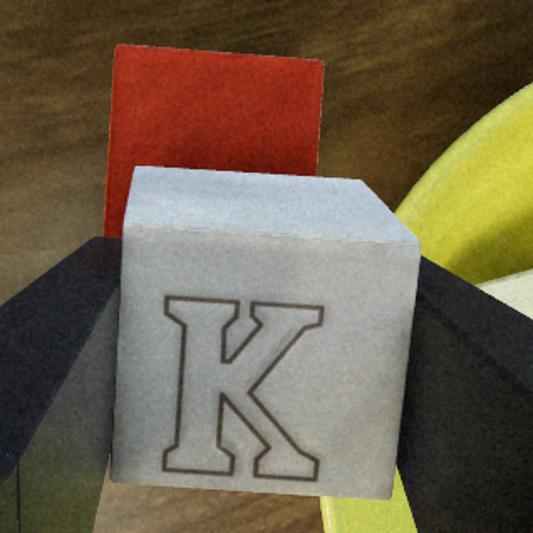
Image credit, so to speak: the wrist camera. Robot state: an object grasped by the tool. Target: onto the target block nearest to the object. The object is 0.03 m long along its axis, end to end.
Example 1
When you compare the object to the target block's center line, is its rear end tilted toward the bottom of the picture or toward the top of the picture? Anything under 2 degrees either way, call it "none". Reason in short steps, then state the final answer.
Leading end at (240, 275)
30 mm back along its center line: (259, 366)
If it were straight, that would be at (257, 328)
The difference has a component of 38.2 px toward the bottom of the picture
At about 9.74 px/mm, that's 38.2 / 9.74 = 3.9 mm
Its rear end leans asin(3.9 / 30) = 7° that way, so its leading end points toward the top of the picture
Final answer: down

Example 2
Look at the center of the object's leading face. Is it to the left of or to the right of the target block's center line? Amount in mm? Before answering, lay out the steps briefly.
Leading end at (240, 275), target block at (212, 157)
Gap along the axis ≈ 4.4 mm
Pushed straight on, it lands at (238, 270)
Its miss has a component of 26.3 px to the right
Scale that way ≈ 7.25 px/mm
Offset = 26.3 / 7.25 = 3.6 mm
Final answer: 3.6 mm right

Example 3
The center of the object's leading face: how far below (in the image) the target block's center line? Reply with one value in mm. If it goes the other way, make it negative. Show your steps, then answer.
Leading end at (240, 275), target block at (212, 157)
Gap along the axis ≈ 4.4 mm
Pushed straight on, it lands at (238, 270)
Its miss has a component of 112.3 px toward the bottom of the picture
Scale that way ≈ 7.22 px/mm
Offset = 112.3 / 7.22 = 15.6 mm
Final answer: +15.6

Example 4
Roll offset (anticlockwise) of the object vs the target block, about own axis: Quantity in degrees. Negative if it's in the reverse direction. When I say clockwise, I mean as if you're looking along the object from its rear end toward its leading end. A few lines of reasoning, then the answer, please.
Across its leading end, its midline runs from (128, 268) to (351, 282)
Matched to the target block, that would run from (128, 267) to (351, 283)
So it's rolled about 1° anticlockwise
Final answer: +1

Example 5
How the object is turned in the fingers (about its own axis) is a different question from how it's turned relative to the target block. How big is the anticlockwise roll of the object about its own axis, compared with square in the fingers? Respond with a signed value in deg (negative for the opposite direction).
-1
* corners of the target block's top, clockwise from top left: (113, 42), (327, 57), (310, 272), (98, 256)
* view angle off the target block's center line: 3 degrees
